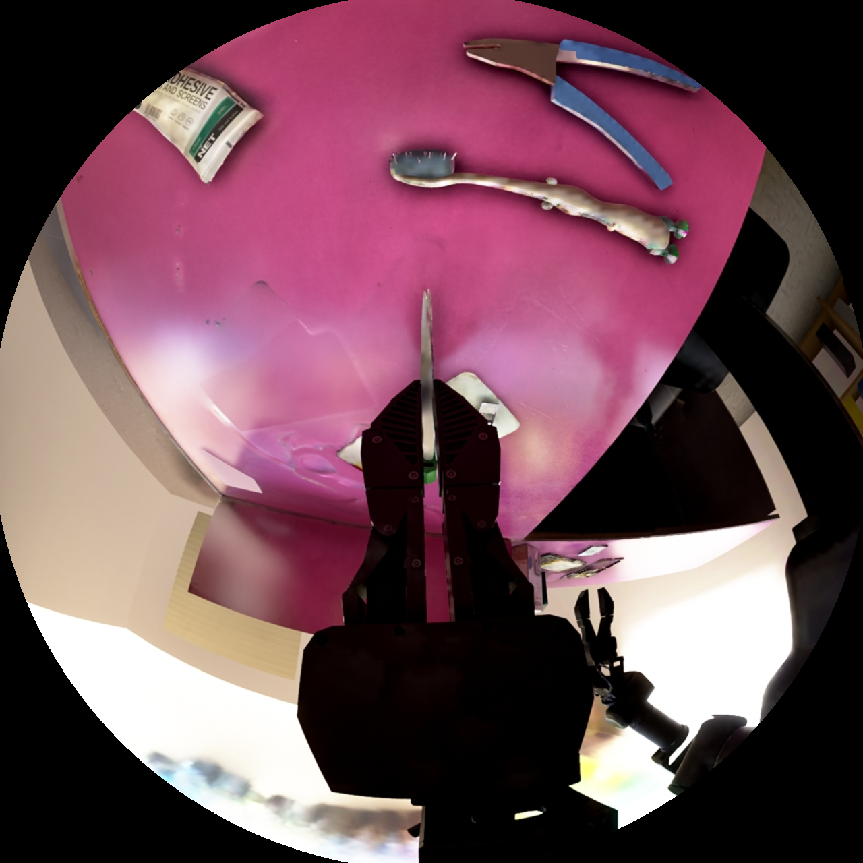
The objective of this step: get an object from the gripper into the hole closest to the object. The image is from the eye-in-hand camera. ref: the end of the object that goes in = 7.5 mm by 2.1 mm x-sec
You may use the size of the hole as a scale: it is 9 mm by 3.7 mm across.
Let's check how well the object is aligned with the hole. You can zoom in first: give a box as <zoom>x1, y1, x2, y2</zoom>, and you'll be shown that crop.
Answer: <zoom>380, 390, 480, 490</zoom>
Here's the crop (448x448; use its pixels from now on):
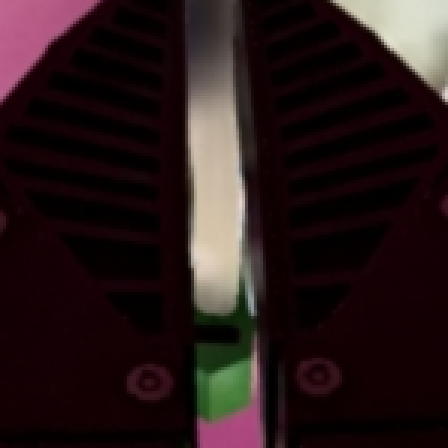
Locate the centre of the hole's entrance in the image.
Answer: [212, 333]
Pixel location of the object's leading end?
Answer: [215, 309]
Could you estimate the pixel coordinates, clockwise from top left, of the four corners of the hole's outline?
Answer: [187, 323], [239, 326], [238, 343], [185, 341]
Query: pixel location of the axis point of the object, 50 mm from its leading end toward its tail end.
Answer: [214, 114]
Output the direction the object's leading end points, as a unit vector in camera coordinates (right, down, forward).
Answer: [-0.01, 0.64, 0.77]
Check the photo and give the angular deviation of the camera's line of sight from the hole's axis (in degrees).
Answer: 33°
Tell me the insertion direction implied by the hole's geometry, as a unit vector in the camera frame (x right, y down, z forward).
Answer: [-0.01, 0.64, 0.77]
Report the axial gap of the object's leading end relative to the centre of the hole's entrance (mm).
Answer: 1.5 mm
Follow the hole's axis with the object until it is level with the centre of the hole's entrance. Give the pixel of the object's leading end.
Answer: [215, 314]
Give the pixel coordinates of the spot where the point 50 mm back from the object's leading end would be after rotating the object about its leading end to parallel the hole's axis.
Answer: [214, 115]
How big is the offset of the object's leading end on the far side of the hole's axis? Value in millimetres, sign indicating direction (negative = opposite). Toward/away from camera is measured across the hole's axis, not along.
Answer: 4.1
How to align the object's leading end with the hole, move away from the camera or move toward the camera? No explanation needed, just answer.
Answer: Toward
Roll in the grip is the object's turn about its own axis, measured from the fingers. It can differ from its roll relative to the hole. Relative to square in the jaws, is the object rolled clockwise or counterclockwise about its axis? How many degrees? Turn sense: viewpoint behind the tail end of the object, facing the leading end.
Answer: Clockwise, 10°
